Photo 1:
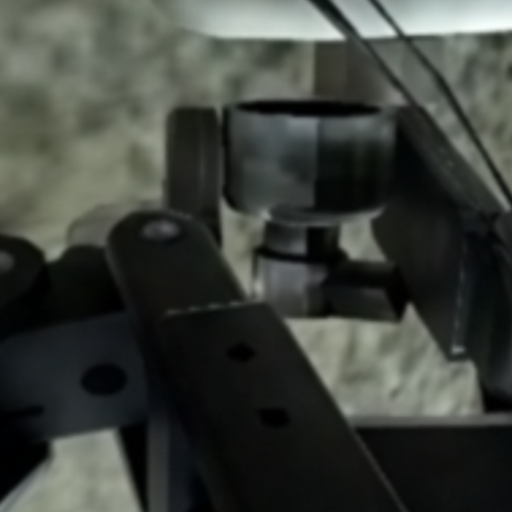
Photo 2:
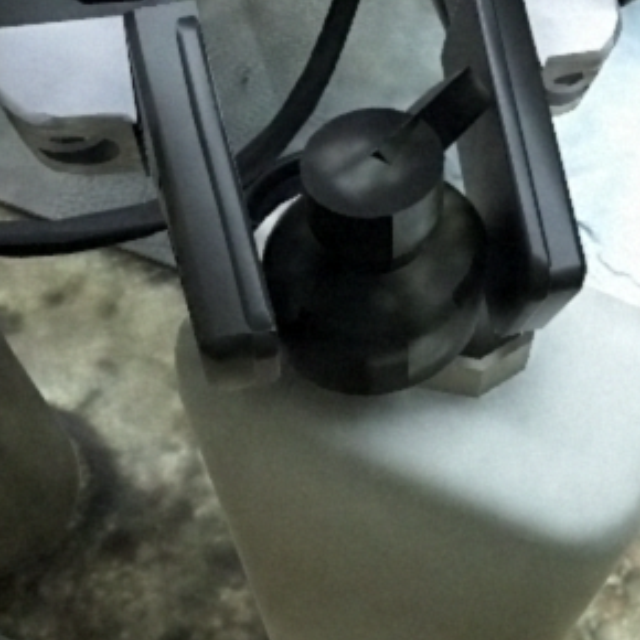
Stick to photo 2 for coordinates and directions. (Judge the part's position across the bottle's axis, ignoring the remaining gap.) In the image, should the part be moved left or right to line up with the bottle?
Right
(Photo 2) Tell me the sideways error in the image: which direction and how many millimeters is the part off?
Left, 10.3 mm
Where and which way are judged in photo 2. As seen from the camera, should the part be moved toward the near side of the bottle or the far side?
far
